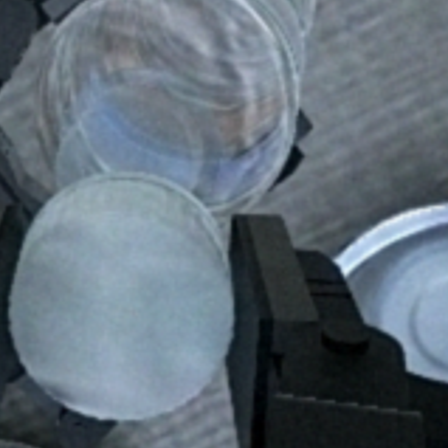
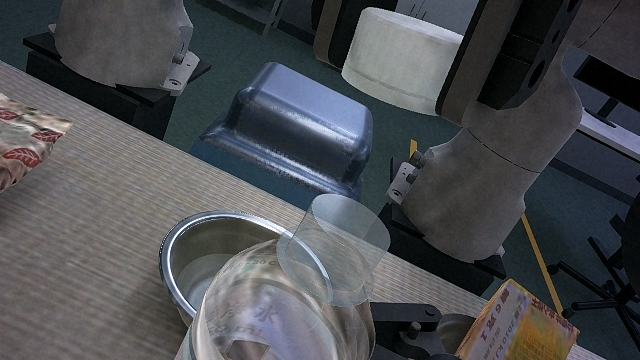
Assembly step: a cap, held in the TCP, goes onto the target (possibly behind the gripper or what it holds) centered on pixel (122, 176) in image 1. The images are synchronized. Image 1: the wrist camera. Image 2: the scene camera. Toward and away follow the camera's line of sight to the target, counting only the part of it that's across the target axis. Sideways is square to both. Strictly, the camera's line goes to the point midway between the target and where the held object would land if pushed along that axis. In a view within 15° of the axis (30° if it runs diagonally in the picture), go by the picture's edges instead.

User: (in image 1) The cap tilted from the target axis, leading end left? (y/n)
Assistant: yes

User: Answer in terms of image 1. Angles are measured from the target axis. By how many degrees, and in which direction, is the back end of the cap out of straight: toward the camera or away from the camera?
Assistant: 7°, toward the camera

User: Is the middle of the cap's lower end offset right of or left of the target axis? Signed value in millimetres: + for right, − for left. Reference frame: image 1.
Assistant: 7.3

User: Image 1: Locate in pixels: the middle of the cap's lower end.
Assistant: [124, 272]

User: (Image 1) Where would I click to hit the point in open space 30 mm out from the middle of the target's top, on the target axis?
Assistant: [84, 242]

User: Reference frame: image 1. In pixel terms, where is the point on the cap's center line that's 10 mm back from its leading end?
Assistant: [121, 300]

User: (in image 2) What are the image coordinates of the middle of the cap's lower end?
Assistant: [399, 91]

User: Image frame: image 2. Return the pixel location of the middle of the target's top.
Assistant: [351, 221]

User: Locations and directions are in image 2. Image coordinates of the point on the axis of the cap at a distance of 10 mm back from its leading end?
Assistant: [414, 52]

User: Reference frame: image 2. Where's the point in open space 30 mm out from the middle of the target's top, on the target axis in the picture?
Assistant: [405, 133]

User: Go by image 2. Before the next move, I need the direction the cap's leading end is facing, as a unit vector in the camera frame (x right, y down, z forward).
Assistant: [-0.28, 0.85, 0.44]

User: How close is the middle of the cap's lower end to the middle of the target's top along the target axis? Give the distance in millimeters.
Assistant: 37.5 mm

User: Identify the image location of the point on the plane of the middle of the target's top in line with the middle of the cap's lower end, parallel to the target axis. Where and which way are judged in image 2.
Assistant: [334, 203]

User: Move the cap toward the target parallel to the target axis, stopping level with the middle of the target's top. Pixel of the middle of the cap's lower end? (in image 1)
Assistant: [165, 183]
